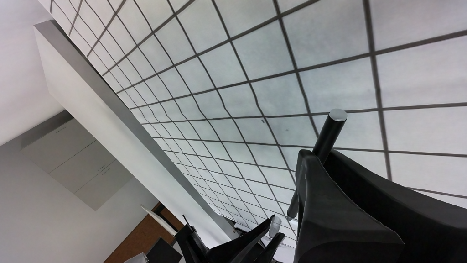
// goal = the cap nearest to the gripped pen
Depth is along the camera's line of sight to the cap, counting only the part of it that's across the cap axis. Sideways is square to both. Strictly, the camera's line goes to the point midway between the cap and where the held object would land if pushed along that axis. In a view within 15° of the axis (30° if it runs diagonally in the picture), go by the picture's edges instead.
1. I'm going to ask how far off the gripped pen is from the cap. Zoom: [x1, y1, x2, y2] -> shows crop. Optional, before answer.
[240, 160, 340, 260]
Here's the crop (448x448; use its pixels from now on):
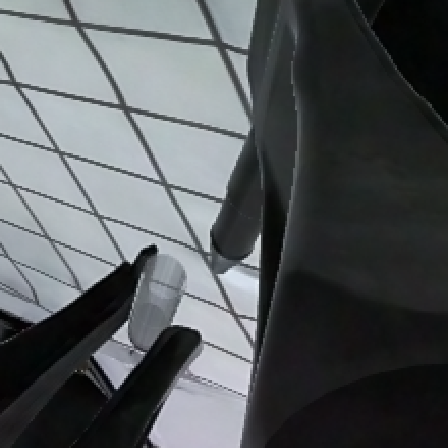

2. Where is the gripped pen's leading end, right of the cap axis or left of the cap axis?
right

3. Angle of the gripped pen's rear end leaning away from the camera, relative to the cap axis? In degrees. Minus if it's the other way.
1
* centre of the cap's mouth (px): (164, 276)
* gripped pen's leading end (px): (218, 266)
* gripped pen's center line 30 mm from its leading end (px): (245, 209)
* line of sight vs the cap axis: 20°
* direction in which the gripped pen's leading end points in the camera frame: [0.04, 0.68, 0.73]
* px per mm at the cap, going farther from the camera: 4.5
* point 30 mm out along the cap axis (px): (182, 224)
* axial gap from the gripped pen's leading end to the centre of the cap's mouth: 6.8 mm
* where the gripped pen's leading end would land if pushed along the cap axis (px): (213, 277)
